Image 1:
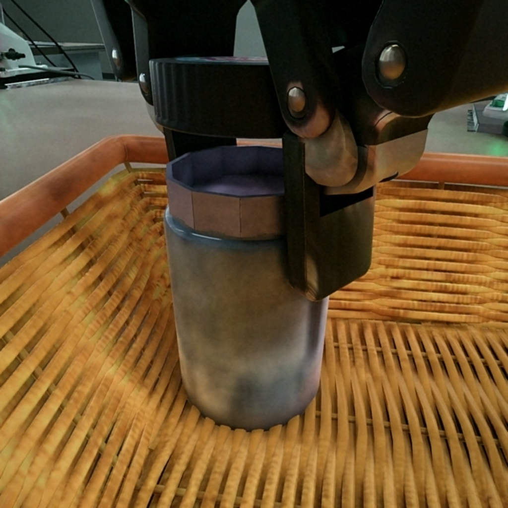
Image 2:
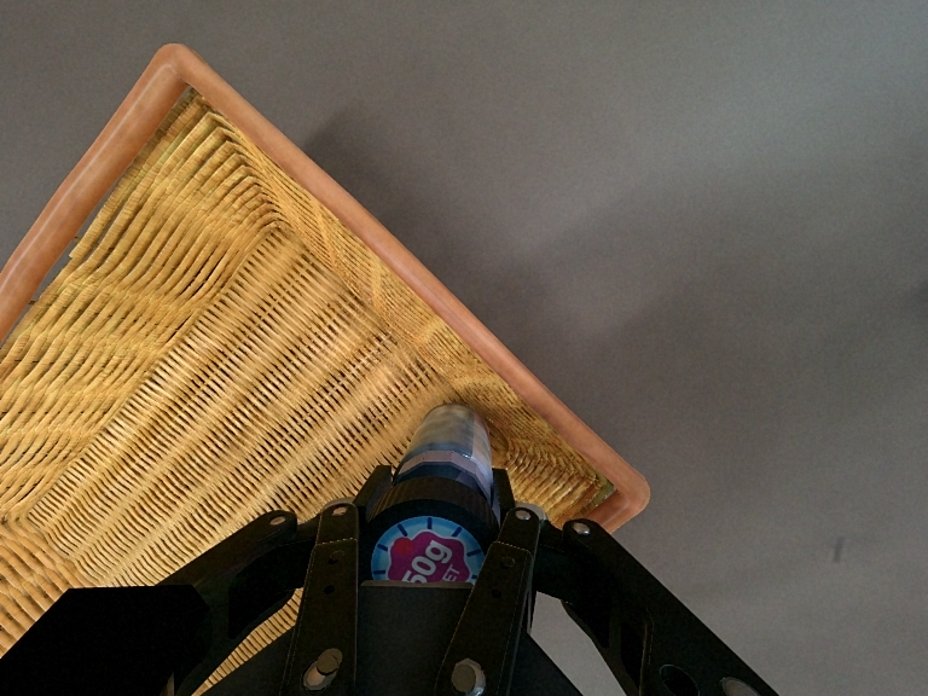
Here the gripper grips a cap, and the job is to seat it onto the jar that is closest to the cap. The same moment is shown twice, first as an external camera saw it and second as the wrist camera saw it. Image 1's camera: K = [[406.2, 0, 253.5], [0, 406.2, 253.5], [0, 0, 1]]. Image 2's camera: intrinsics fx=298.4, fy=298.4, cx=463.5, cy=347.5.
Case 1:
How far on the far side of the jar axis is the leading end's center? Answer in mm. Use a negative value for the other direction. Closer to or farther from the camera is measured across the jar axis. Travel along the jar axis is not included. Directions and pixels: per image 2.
2.5
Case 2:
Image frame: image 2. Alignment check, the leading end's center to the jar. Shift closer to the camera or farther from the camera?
closer
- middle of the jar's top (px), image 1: x=250, y=166
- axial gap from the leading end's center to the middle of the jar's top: 12.2 mm
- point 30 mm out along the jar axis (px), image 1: x=250, y=39
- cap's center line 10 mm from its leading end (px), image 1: x=259, y=75
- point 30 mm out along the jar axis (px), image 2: x=425, y=572
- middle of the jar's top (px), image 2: x=438, y=511
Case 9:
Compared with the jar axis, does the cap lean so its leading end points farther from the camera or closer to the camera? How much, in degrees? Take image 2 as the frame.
0.8 degrees closer
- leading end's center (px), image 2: x=433, y=538
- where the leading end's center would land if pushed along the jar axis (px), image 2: x=437, y=516
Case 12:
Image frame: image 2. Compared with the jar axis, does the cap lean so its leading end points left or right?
left
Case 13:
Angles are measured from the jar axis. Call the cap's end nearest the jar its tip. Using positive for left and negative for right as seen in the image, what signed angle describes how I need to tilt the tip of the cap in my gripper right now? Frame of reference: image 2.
-2.0°
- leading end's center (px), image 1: x=259, y=118
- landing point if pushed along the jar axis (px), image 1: x=258, y=164
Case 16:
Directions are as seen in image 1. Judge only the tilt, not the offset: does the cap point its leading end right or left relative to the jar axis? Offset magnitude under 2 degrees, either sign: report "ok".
ok
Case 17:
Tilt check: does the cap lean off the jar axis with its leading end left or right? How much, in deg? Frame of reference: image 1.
0.2 degrees right
